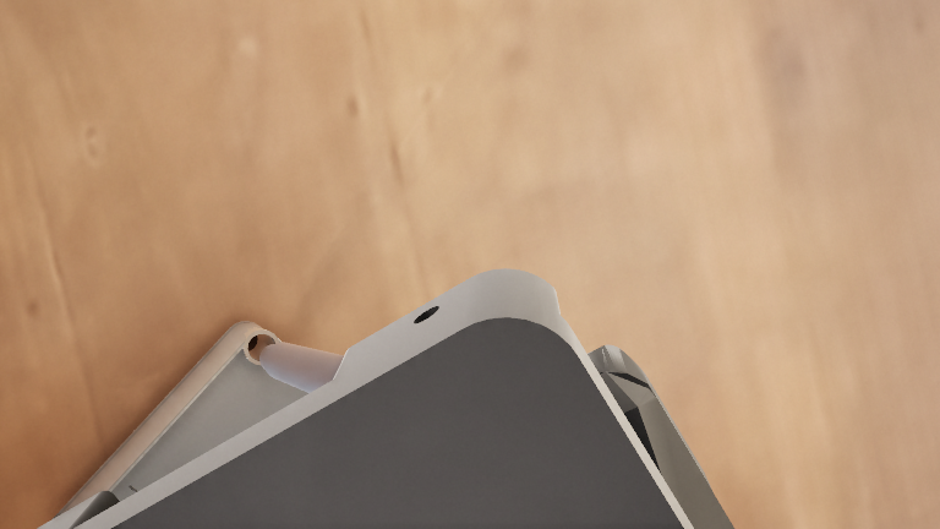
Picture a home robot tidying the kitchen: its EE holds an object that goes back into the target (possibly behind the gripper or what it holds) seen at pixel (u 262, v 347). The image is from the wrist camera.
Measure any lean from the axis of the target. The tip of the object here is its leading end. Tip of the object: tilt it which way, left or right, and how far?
2° to the right

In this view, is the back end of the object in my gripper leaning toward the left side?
No

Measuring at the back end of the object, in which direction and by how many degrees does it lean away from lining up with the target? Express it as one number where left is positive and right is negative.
-2°

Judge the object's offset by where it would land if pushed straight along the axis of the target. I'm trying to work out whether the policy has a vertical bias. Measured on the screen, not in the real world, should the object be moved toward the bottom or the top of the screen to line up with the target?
Top

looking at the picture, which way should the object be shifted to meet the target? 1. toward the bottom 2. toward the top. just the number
2

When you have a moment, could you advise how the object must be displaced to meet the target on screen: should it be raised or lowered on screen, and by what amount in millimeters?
Raised, 3.4 mm

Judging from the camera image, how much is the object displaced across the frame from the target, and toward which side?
2.0 mm toward the right

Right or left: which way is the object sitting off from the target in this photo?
right
